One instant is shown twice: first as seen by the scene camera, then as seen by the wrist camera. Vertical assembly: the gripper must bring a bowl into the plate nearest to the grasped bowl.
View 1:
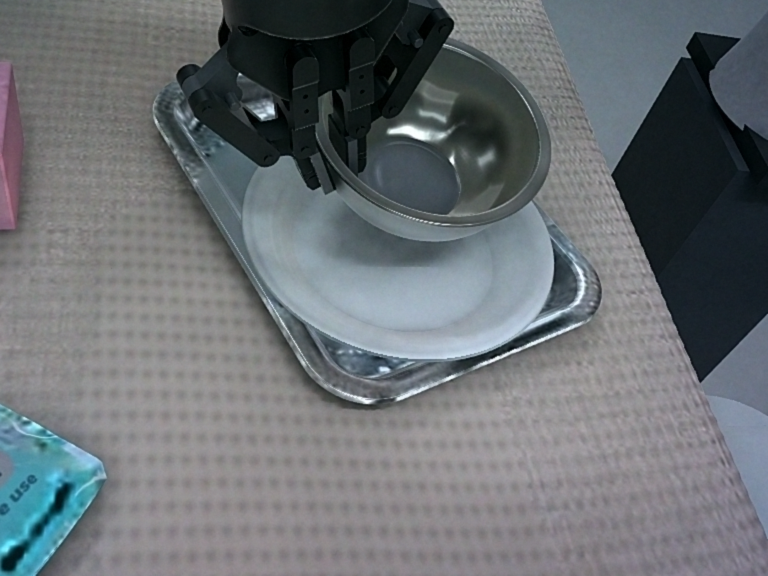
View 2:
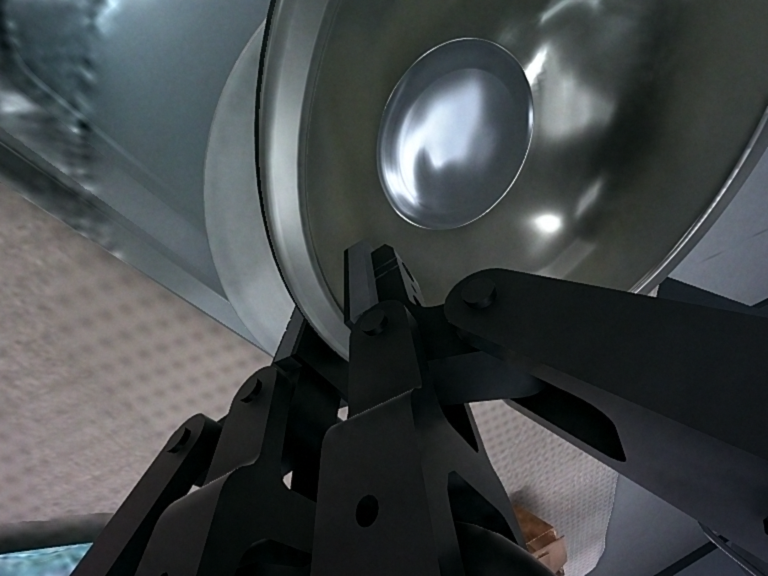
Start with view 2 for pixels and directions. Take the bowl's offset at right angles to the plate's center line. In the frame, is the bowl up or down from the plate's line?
It's up from the line in the frame.
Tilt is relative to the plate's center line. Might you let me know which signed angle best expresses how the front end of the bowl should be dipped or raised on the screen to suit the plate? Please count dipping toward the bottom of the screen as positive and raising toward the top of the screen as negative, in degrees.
+8°
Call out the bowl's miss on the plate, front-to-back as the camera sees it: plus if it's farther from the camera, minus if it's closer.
-11.8 mm
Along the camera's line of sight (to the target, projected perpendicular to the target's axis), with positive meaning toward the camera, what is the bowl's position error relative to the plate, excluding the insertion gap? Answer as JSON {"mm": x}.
{"mm": 11.8}
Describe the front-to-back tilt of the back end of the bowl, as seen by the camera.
Leaning away from the camera
